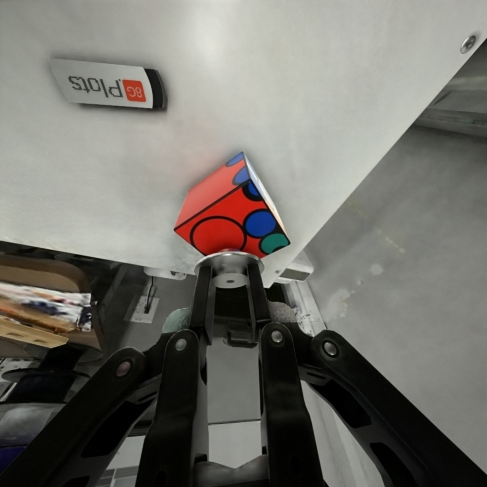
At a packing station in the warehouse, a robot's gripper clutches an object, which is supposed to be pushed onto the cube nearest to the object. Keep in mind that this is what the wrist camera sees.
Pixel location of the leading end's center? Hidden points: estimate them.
(229, 256)

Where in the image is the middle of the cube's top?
(236, 238)

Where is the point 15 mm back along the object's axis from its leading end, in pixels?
(230, 276)

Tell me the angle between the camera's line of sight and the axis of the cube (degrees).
40°

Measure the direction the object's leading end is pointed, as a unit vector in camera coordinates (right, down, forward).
[-0.08, -0.83, 0.56]

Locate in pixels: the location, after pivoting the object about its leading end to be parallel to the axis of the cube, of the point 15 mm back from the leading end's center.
(229, 273)

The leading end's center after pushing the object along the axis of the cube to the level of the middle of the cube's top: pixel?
(229, 250)

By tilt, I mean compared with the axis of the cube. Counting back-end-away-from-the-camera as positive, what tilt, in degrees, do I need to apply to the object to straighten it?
-14 degrees

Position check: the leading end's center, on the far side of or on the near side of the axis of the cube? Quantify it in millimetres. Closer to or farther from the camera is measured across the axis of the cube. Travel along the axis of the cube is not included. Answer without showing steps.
Far side, 11.0 mm

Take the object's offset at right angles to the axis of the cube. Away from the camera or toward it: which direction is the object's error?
Away from the camera.

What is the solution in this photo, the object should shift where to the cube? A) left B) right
B

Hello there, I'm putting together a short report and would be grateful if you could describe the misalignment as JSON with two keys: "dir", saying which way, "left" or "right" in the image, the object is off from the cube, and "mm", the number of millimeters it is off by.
{"dir": "left", "mm": 5.0}
